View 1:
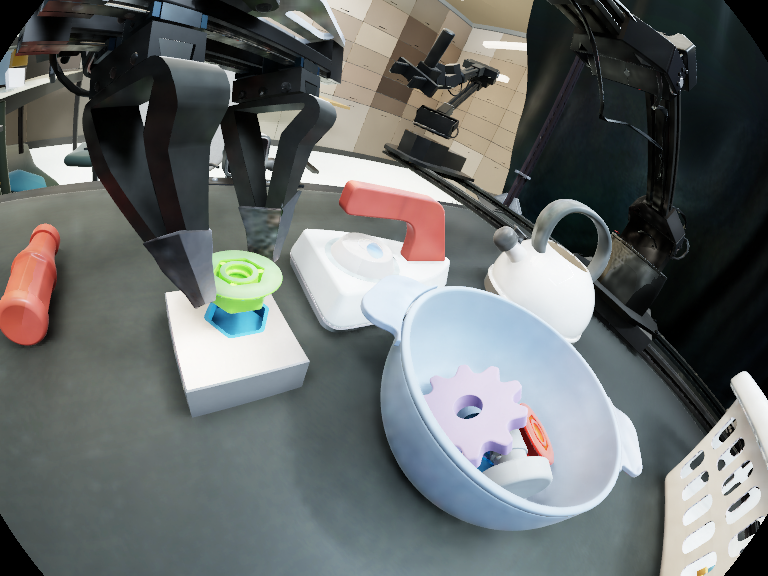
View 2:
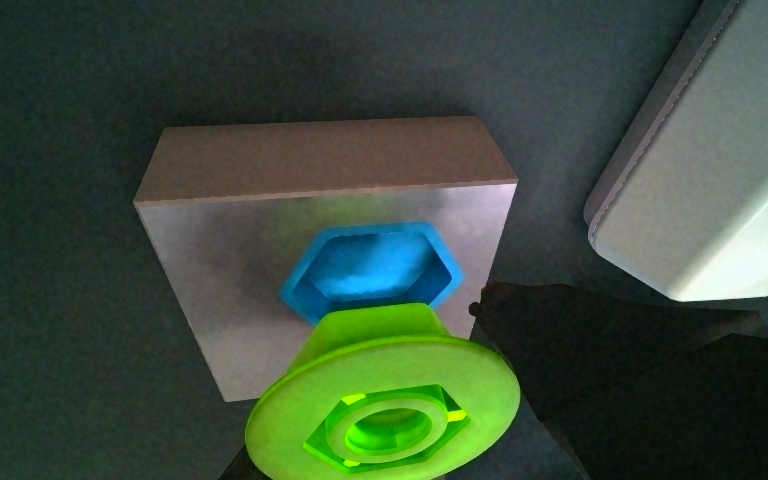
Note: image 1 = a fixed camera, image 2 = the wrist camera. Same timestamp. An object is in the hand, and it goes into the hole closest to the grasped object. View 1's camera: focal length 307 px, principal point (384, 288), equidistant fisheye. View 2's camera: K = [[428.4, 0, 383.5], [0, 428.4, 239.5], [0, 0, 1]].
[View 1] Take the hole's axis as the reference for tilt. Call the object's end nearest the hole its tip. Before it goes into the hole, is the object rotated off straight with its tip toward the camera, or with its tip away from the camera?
It's rotated with its tip toward the camera.
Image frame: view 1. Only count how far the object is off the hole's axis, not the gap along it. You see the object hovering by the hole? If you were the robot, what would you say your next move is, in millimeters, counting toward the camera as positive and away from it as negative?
-2.5 mm
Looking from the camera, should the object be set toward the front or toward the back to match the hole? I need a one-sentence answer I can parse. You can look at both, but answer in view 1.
It should be set toward the back.
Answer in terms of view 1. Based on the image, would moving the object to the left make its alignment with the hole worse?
Yes
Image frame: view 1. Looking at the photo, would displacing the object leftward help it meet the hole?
No
